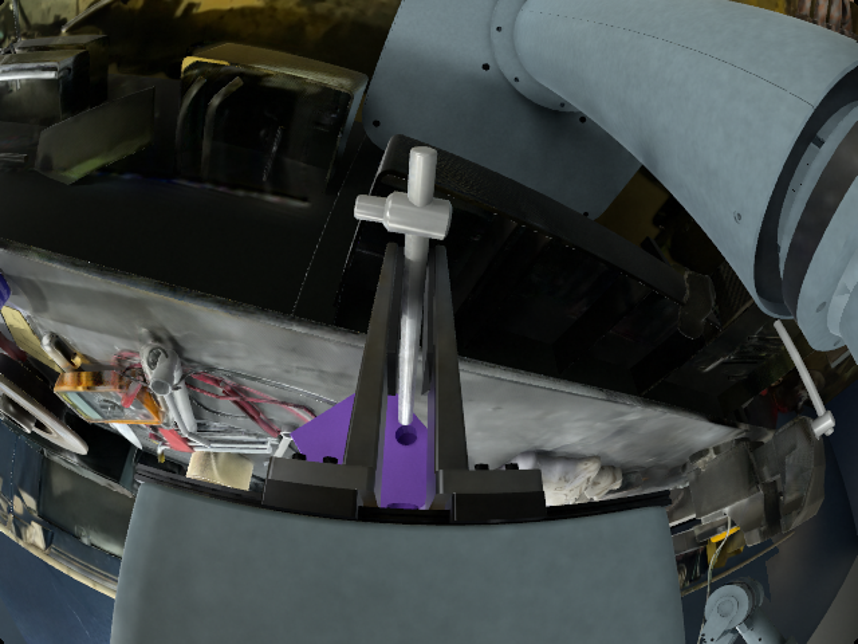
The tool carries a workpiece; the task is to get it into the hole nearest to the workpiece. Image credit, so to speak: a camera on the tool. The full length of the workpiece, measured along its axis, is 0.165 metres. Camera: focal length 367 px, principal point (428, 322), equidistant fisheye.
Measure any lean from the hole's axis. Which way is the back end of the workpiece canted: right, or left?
It's canted right.

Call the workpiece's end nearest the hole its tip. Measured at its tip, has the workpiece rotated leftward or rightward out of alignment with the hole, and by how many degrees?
Leftward, 8°

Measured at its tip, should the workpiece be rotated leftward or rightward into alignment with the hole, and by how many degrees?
Rightward, 8°

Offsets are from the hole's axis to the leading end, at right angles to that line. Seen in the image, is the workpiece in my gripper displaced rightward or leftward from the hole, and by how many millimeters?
Rightward, 1.4 mm

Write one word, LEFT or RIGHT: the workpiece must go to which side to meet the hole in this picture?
LEFT

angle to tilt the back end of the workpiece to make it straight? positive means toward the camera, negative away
+3°

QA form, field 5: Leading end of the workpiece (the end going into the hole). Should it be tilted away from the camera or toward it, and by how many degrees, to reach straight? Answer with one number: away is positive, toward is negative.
3°

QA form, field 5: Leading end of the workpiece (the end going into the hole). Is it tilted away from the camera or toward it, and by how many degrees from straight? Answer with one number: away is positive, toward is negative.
-3°

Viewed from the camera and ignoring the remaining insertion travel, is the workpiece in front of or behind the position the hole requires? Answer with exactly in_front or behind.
behind
